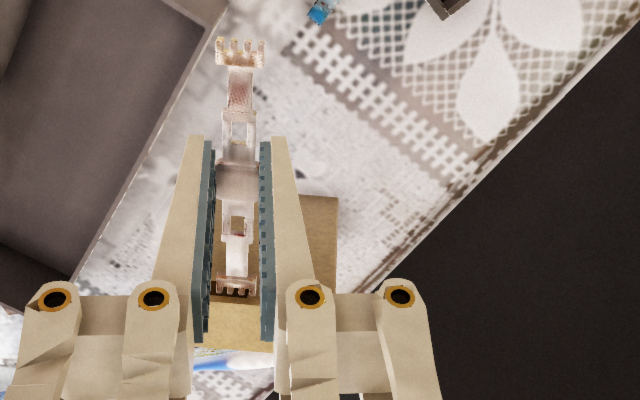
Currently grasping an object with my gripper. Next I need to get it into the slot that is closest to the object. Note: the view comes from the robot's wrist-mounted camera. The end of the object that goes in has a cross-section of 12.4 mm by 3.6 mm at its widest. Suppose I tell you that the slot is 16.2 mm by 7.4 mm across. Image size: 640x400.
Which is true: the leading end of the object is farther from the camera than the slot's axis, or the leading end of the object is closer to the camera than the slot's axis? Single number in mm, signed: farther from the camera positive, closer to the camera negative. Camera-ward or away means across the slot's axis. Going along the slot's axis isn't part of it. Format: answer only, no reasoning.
-2.4
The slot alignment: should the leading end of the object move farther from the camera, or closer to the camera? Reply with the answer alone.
Farther
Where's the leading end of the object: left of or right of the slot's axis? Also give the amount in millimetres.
Right, 4.0 mm
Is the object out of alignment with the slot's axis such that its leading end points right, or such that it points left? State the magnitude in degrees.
Left, 0.4°
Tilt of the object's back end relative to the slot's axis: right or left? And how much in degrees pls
Right, 0.4°
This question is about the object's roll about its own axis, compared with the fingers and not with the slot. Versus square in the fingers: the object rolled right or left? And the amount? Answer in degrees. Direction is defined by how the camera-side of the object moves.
Left, 7.5°
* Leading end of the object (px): [236, 291]
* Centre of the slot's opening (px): [223, 288]
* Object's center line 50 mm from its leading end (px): [238, 152]
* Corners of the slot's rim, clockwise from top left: [201, 279], [250, 283], [247, 298], [196, 293]
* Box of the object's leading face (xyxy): [216, 286, 256, 296]
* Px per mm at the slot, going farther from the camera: 1.9
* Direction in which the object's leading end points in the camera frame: [-0.08, 0.86, 0.51]
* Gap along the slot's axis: 0.6 mm
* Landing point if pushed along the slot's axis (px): [236, 293]
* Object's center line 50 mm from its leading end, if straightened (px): [237, 151]
